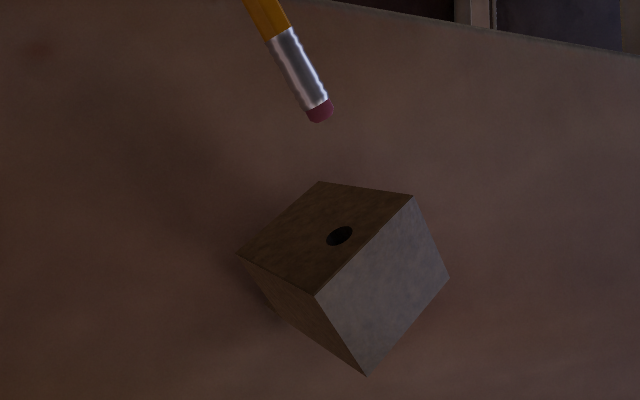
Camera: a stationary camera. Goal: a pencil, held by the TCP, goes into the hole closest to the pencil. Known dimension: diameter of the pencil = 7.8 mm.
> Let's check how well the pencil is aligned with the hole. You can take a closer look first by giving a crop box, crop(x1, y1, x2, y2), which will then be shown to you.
crop(200, 0, 570, 370)
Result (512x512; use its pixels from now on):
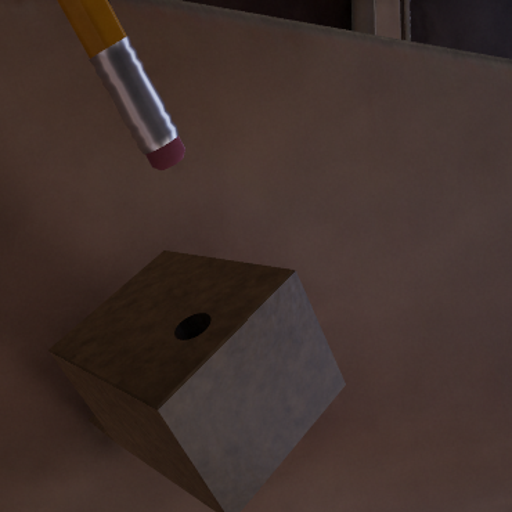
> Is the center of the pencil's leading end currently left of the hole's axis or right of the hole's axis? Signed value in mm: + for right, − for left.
11
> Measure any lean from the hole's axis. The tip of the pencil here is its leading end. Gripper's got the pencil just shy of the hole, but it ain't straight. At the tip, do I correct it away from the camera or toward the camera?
Away
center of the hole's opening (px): [192, 326]
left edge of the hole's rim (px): [174, 335]
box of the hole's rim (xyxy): [174, 313, 211, 340]
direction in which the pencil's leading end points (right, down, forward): [0.48, 0.81, 0.34]
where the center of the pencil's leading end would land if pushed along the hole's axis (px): [242, 303]
